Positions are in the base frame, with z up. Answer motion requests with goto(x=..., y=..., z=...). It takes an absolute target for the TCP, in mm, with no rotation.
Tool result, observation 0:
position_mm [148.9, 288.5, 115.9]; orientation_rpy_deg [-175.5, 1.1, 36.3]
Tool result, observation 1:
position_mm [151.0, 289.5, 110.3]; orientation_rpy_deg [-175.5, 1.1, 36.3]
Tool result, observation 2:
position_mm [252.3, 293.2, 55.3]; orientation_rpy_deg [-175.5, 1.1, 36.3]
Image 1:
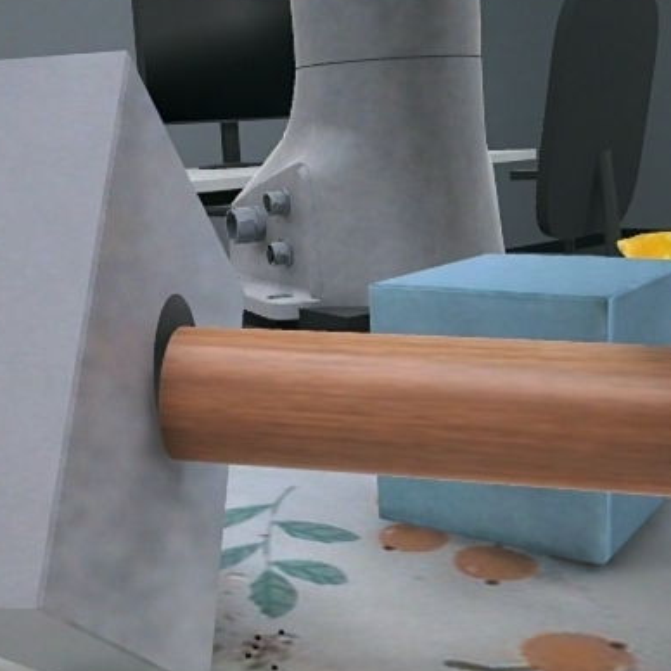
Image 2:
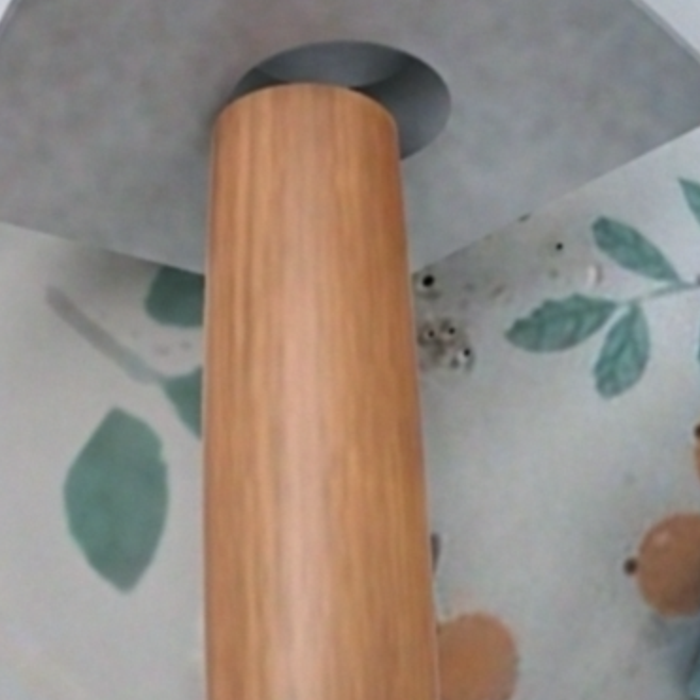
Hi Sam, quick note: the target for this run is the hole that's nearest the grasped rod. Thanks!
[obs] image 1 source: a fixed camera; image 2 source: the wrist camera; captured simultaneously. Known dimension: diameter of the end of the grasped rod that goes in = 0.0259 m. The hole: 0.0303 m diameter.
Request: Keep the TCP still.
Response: goto(x=252.3, y=293.2, z=55.3)
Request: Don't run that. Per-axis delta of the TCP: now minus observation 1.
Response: [101.3, 3.7, -55.0]
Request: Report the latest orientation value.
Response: [-175.5, 1.1, 36.3]
